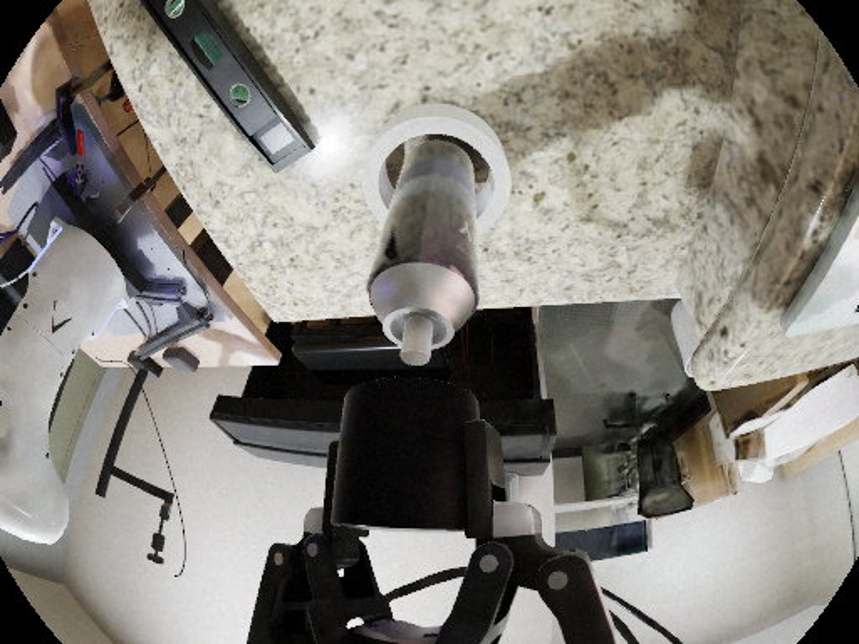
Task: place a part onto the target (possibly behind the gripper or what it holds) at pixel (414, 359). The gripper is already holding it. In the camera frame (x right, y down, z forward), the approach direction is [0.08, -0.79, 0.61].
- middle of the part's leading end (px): x=411, y=407
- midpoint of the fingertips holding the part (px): x=411, y=432
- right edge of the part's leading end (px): x=476, y=409
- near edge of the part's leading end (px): x=414, y=376
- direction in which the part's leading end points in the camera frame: [0.01, -0.80, 0.60]
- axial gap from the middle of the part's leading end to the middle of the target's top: 17.7 mm
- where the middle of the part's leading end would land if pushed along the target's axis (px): x=415, y=367
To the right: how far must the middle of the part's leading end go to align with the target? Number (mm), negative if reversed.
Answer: -0.7
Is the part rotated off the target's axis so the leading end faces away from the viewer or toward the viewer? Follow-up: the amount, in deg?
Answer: toward, 1°
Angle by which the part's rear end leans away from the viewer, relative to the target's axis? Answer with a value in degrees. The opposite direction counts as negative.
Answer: +1
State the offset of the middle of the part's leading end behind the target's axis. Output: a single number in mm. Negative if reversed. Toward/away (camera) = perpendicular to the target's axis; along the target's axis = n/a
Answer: +6.4
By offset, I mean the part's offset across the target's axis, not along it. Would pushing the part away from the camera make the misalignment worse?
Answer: Yes
